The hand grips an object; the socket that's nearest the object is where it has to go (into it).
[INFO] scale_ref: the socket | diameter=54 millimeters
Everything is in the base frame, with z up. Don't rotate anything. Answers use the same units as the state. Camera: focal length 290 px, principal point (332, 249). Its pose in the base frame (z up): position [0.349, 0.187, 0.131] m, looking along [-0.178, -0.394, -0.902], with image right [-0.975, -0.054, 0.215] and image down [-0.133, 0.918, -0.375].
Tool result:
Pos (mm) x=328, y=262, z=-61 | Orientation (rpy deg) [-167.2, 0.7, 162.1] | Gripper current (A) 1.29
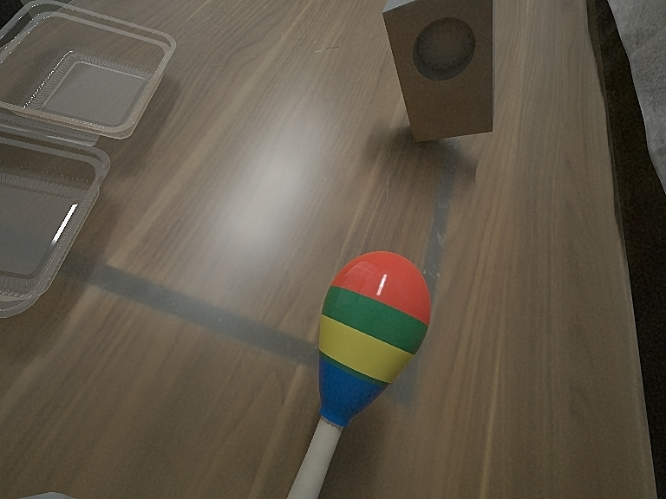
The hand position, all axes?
x=328, y=262, z=-61
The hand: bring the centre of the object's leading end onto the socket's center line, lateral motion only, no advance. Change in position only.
x=1, y=0, z=-5
